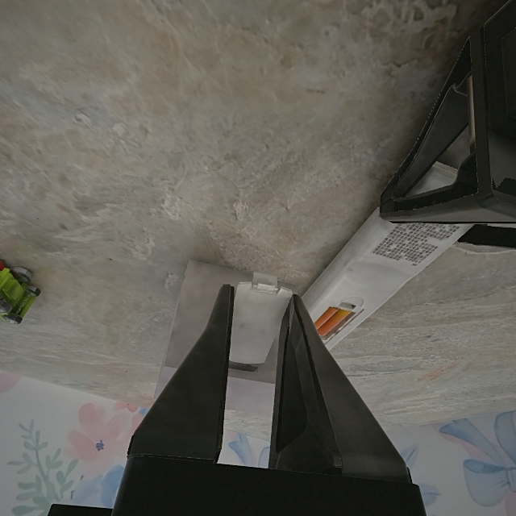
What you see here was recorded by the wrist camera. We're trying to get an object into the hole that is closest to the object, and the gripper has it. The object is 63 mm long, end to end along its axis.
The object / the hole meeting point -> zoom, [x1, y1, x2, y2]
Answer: [180, 250, 320, 390]
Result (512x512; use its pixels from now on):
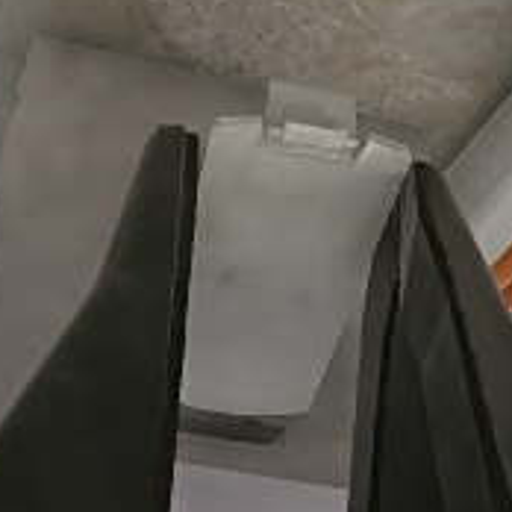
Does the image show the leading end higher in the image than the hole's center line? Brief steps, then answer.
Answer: Leading end at [227, 405], hole at [209, 423]
Gap along the axis ≈ 11.8 mm
Pushed straight in, it lands at [205, 433]
Its miss has a component of 9.7 px toward the bottom of the picture
Scale that way ≈ 6.13 px/mm
Offset = 9.7 / 6.13 = 1.6 mm
Final answer: No
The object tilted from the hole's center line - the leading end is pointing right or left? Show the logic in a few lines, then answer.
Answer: Leading end at [227, 405]
50 mm back along its center line: [294, 193]
If it were straight, that would be at [346, 253]
The difference has a component of 48.8 px left
At about 7.68 px/mm, that's 48.8 / 7.68 = 6.4 mm
Its back end leans asin(6.4 / 50) = 7° that way, so its leading end points right
Final answer: Right
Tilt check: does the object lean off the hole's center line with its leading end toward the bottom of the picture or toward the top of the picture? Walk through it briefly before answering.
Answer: Leading end at [227, 405]
50 mm back along its center line: [294, 193]
If it were straight, that would be at [346, 253]
The difference has a component of 54.4 px toward the top of the picture
At about 7.04 px/mm, that's 54.4 / 7.04 = 7.7 mm
Its back end leans asin(7.7 / 50) = 9° that way, so its leading end points toward the bottom of the picture
Final answer: Down
